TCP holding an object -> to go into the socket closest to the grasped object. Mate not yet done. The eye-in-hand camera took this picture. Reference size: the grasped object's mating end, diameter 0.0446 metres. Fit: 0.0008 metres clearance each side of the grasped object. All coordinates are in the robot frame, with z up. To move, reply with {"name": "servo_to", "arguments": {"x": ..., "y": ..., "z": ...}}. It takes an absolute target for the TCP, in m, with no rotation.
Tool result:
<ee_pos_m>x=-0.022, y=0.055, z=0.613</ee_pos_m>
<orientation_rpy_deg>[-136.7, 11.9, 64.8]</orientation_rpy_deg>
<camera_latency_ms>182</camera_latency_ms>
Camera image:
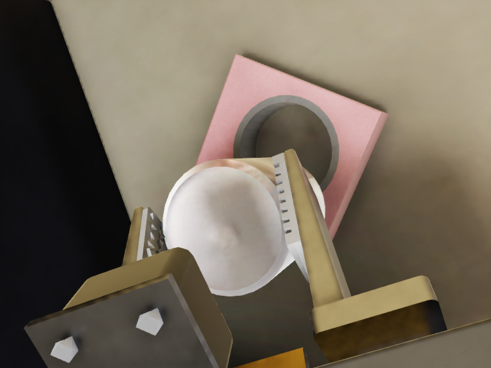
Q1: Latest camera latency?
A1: 182 ms
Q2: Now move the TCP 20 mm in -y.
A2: {"name": "servo_to", "arguments": {"x": -0.022, "y": 0.035, "z": 0.613}}
